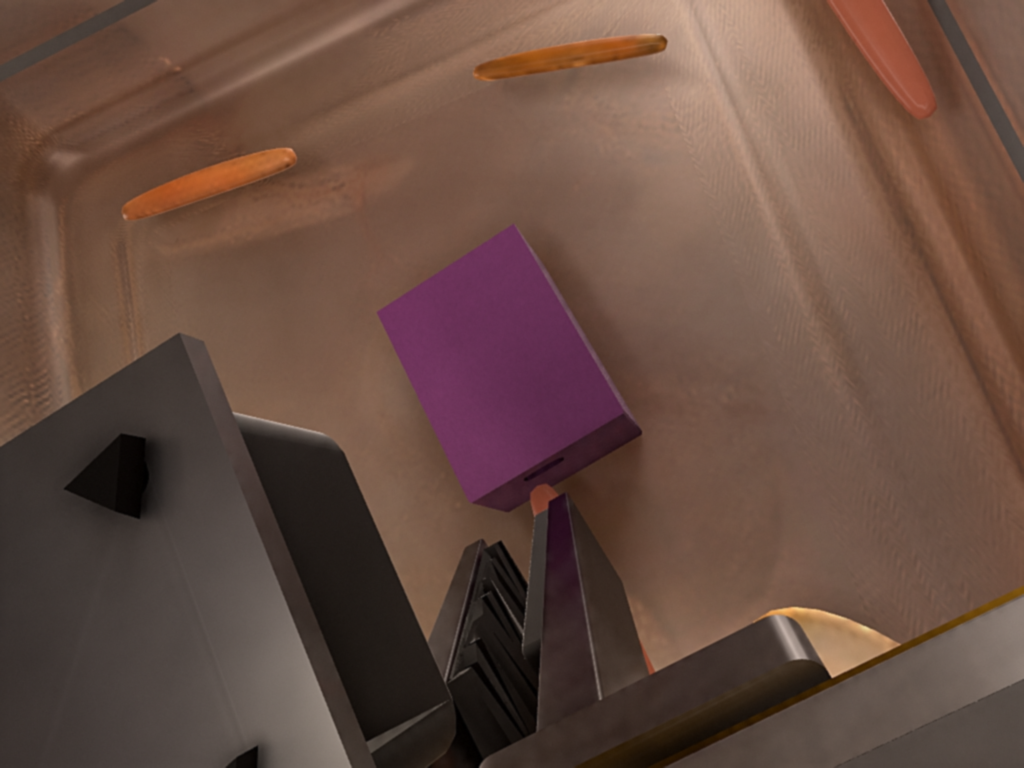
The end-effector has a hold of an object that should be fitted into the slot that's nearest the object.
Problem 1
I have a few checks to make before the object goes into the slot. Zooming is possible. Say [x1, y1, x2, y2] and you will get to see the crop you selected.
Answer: [490, 420, 600, 530]
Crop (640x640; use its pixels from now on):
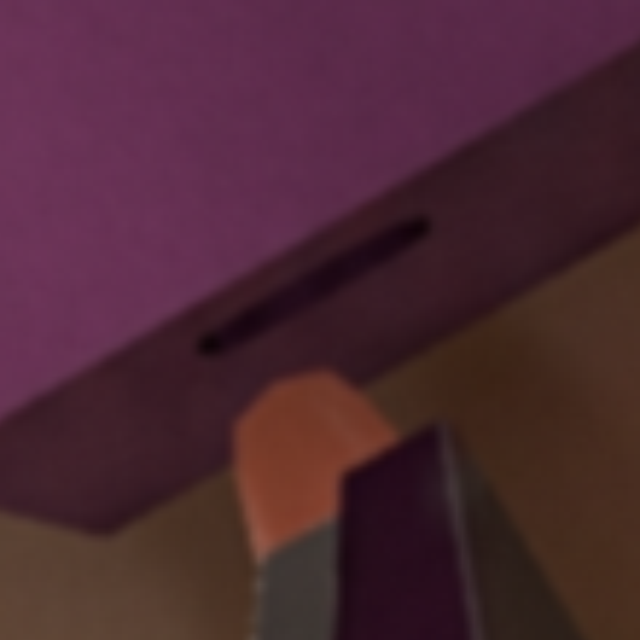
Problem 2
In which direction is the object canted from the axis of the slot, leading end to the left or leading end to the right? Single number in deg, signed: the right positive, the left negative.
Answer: 1
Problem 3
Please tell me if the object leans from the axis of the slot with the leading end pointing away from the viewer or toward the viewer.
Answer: Away
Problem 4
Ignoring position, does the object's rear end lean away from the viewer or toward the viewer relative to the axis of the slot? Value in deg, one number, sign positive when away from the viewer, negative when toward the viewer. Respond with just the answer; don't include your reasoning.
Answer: -10
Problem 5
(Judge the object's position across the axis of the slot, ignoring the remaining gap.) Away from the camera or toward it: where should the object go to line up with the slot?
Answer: Toward it
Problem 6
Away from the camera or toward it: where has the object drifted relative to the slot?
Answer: Away from it
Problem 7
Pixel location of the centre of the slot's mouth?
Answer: (314, 286)
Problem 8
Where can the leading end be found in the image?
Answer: (278, 386)
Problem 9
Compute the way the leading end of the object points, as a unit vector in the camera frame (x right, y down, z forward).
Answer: [-0.40, -0.76, 0.51]
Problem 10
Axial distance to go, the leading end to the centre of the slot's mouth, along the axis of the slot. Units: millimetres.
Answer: 1.6 mm
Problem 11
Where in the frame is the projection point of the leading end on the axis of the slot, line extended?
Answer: (337, 329)
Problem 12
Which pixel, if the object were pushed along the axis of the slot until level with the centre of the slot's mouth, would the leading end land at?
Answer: (256, 343)
